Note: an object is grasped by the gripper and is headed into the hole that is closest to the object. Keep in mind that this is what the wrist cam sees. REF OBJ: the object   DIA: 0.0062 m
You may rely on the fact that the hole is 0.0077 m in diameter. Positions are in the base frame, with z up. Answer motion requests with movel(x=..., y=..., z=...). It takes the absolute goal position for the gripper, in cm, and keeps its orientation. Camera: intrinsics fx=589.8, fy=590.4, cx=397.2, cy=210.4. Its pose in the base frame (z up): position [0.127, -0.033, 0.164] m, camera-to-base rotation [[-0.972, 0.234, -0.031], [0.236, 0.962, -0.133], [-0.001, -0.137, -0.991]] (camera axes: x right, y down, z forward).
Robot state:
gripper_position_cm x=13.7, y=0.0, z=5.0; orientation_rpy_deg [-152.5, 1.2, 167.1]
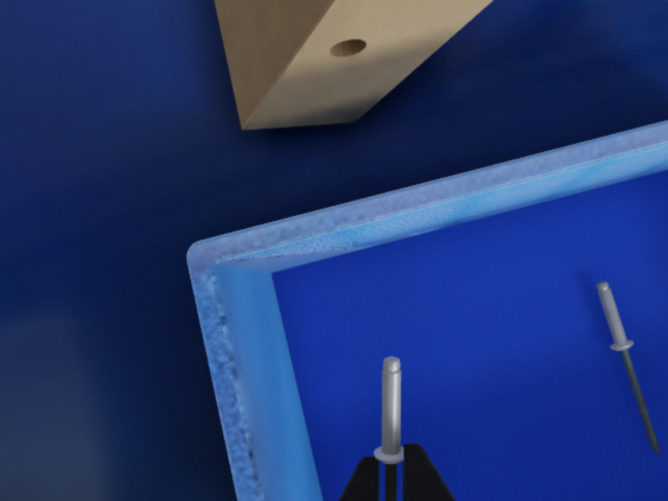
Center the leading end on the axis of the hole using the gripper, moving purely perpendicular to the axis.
movel(x=13.2, y=0.0, z=4.2)
